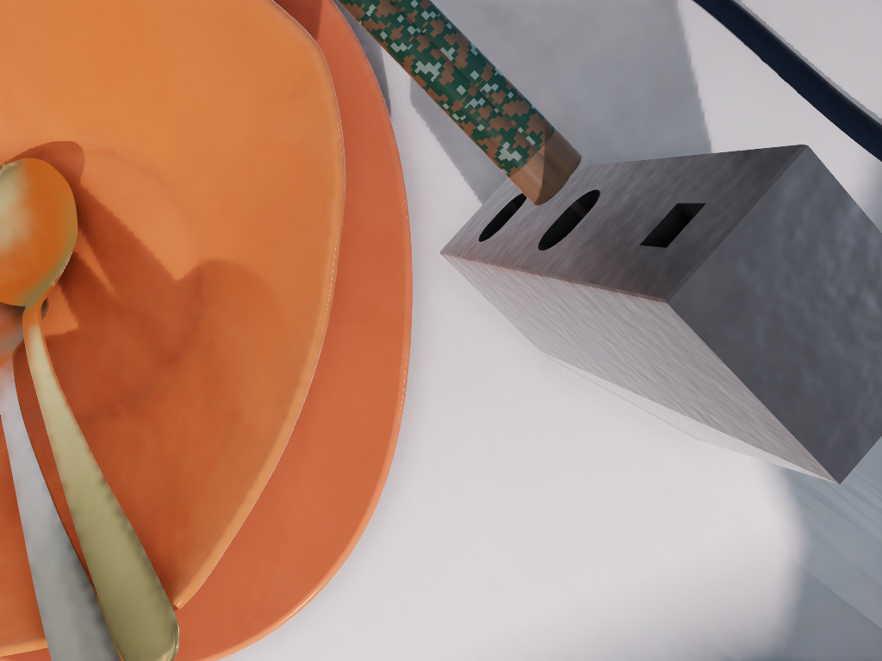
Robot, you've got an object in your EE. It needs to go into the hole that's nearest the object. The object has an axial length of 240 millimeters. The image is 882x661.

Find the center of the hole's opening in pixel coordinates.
(568, 220)
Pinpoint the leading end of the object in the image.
(560, 182)
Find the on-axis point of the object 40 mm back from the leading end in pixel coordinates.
(416, 33)
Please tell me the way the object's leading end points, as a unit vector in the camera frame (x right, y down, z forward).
[0.71, 0.66, 0.25]
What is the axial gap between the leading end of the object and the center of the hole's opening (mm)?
7.1 mm
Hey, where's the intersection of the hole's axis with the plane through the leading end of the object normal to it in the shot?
(545, 195)
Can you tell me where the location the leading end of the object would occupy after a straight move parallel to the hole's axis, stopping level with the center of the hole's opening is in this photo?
(583, 207)
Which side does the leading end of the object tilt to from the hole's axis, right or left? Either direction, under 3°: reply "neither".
neither
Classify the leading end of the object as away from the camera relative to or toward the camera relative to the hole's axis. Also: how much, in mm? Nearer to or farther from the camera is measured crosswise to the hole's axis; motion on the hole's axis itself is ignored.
Toward, 0.8 mm
